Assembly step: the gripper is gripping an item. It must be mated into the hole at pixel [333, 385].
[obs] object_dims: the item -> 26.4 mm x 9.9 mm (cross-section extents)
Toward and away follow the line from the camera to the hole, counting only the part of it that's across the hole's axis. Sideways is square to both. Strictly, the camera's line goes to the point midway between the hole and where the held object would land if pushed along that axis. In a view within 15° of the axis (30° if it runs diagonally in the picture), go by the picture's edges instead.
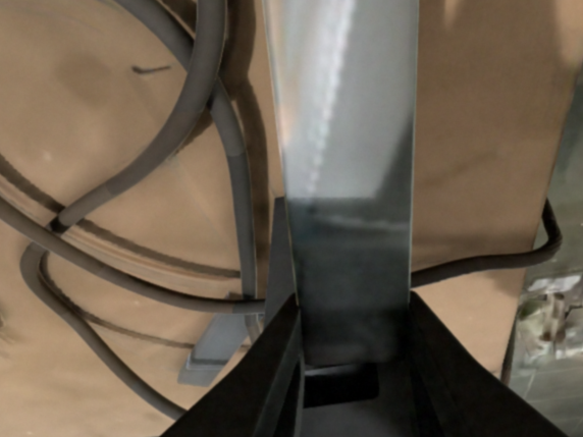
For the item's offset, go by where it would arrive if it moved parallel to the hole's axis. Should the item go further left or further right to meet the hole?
left
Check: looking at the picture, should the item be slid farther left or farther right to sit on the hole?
Farther left
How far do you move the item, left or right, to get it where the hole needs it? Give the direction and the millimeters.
10 mm left
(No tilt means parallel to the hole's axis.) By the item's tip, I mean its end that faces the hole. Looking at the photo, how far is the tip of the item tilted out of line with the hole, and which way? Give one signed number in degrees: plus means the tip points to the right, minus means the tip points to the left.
-18.4°
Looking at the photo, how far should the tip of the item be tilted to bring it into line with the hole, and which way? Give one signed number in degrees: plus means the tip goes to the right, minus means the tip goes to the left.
18.4°
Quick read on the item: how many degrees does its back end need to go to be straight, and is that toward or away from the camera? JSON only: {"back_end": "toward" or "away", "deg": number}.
{"back_end": "toward", "deg": 13.6}
